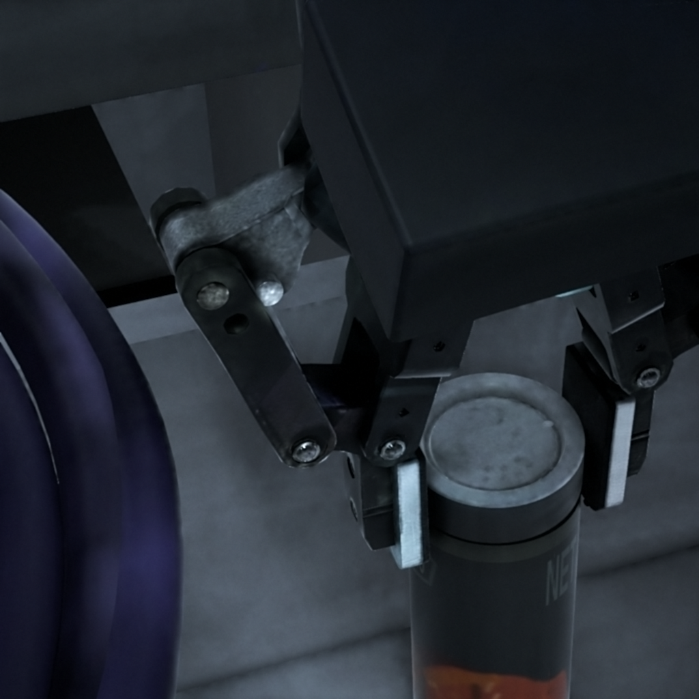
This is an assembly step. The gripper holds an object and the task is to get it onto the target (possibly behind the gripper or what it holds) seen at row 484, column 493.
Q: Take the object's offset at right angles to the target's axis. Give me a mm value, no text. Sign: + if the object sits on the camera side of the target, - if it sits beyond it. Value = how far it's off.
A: 3
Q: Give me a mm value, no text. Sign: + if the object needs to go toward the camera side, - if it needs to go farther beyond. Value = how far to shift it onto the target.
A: -3
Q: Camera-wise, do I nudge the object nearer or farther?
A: farther
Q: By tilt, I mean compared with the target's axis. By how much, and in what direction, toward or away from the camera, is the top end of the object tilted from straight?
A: 7° toward the camera
